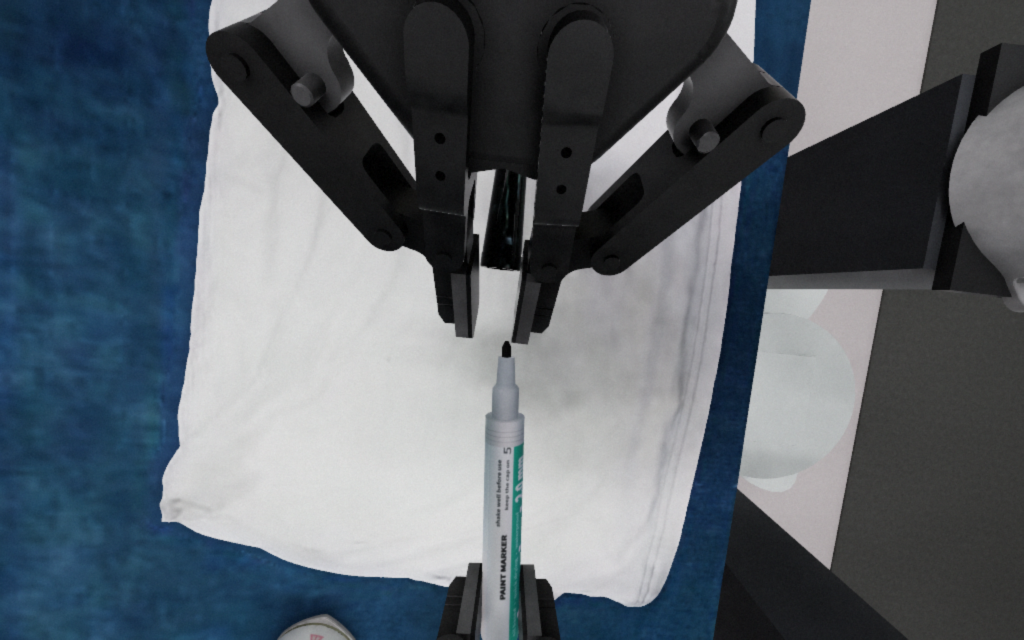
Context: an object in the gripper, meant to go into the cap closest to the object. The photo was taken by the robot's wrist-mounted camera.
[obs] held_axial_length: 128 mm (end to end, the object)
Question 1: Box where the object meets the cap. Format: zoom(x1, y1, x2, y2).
zoom(390, 200, 600, 410)
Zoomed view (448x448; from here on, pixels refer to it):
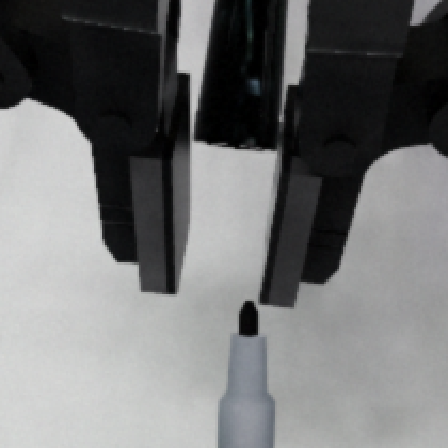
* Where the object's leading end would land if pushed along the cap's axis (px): (266, 150)
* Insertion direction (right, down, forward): [0.11, -0.99, -0.08]
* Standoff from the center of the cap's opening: 29 mm
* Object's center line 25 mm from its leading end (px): (246, 428)
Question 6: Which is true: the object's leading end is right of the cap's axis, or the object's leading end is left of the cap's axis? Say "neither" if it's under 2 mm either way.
Right
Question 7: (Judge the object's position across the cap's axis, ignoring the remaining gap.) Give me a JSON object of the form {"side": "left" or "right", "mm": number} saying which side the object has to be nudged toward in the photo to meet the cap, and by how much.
{"side": "left", "mm": 6}
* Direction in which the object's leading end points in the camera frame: [0.02, -1.00, -0.06]
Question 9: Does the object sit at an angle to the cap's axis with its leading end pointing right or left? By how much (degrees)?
Left, 5.2°
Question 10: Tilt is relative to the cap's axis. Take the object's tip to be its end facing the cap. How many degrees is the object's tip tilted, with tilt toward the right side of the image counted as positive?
-5.2°
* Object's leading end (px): (249, 300)
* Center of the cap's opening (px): (235, 147)
